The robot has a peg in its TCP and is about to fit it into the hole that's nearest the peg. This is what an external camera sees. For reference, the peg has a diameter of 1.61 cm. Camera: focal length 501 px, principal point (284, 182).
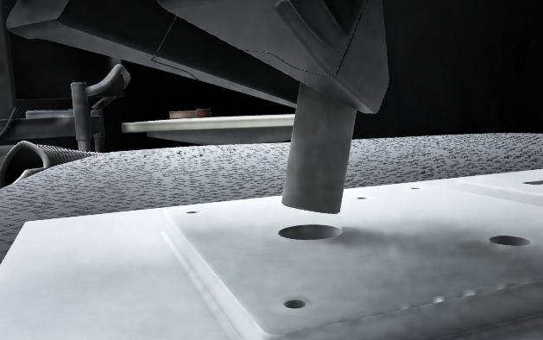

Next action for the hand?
Swing the peg's top 11 deg left and 6 deg to the near side, pivoting on its lower end. Shift the peg 0.0005 m to the near side. Then push it straight in.
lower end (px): (310, 208)
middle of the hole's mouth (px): (310, 231)
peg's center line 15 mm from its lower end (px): (319, 154)
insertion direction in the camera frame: [0.04, 0.99, 0.14]
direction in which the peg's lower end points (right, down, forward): [-0.15, 0.99, 0.04]
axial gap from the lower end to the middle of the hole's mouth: 0.0062 m
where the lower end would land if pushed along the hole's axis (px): (311, 230)
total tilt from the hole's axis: 12 deg
